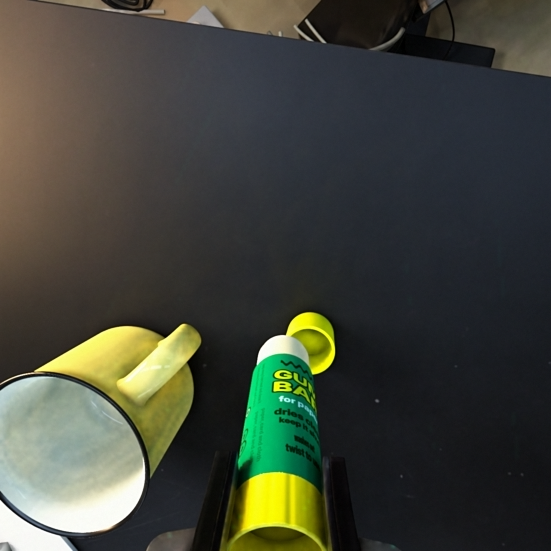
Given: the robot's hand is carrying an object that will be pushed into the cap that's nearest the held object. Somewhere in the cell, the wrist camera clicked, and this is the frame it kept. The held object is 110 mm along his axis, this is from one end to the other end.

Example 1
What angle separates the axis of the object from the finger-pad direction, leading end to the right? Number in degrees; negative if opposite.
0
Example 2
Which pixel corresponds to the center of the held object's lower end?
(283, 355)
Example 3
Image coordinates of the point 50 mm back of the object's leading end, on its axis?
(281, 416)
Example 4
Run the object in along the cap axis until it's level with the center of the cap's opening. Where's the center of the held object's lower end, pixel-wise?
(286, 342)
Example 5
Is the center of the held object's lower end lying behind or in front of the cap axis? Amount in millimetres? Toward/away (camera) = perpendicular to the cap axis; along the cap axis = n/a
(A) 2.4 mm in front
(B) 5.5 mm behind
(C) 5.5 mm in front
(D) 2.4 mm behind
A
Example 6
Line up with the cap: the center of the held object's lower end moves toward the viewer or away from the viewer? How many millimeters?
away, 2.4 mm
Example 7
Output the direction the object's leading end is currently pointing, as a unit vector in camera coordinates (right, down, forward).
[0.04, -0.32, 0.95]
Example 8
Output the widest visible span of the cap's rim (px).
47 px
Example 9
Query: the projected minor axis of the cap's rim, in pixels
43 px
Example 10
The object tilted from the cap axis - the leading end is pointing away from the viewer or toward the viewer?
toward
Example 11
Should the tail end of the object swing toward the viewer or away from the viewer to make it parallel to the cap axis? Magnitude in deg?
toward, 6°
